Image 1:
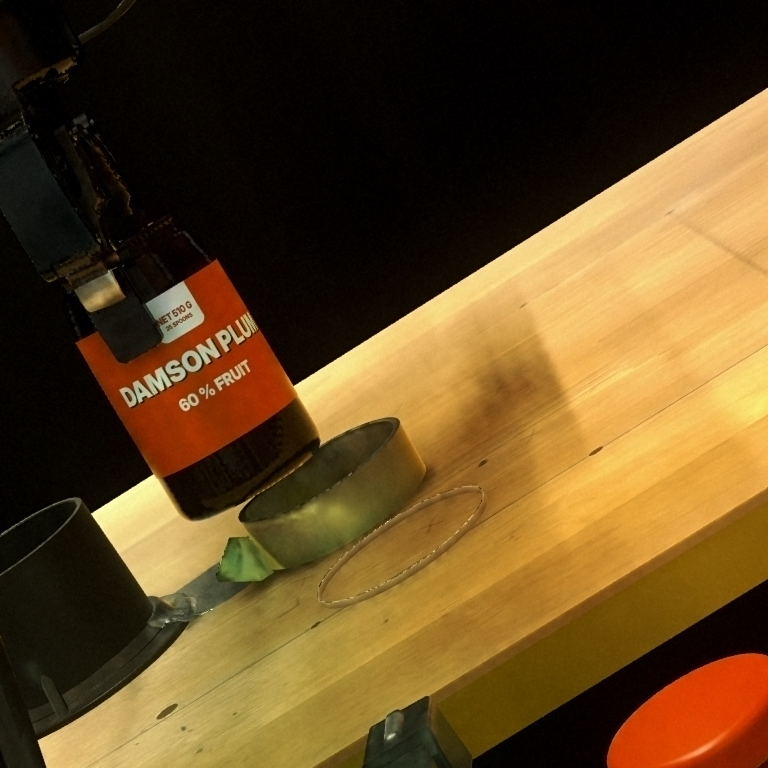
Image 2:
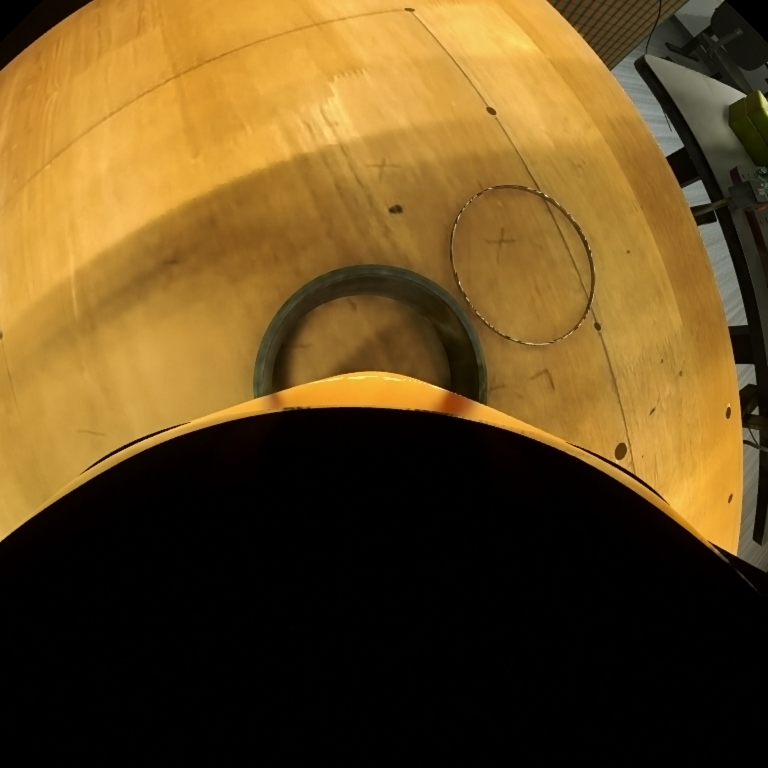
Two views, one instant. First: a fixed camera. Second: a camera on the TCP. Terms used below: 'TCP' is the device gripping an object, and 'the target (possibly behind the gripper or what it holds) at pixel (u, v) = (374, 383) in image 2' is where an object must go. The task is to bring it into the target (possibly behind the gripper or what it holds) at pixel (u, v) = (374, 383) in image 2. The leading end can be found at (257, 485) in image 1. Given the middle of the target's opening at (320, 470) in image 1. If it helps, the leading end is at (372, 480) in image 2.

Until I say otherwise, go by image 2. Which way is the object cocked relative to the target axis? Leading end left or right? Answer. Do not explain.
right

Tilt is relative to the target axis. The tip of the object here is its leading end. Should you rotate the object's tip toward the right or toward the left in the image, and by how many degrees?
Toward the left, 6.0°

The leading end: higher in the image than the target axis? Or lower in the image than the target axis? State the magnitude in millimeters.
lower, 31.6 mm

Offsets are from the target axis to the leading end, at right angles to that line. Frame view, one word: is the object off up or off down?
down

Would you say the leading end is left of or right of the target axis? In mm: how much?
left, 1.2 mm

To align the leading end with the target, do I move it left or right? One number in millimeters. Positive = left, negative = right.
-1.2
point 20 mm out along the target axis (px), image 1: (295, 433)
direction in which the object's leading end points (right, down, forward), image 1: [0.50, 0.86, 0.11]
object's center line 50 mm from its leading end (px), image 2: (369, 560)
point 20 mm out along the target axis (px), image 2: (381, 386)
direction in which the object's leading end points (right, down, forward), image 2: [-0.02, -0.05, 1.00]
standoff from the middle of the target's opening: 6.2 mm
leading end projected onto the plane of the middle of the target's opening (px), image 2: (370, 475)
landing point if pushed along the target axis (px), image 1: (264, 497)

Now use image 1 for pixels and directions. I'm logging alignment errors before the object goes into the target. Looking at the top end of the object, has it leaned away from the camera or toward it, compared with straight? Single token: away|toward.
away

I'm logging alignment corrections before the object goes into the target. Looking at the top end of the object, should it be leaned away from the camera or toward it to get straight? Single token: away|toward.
toward
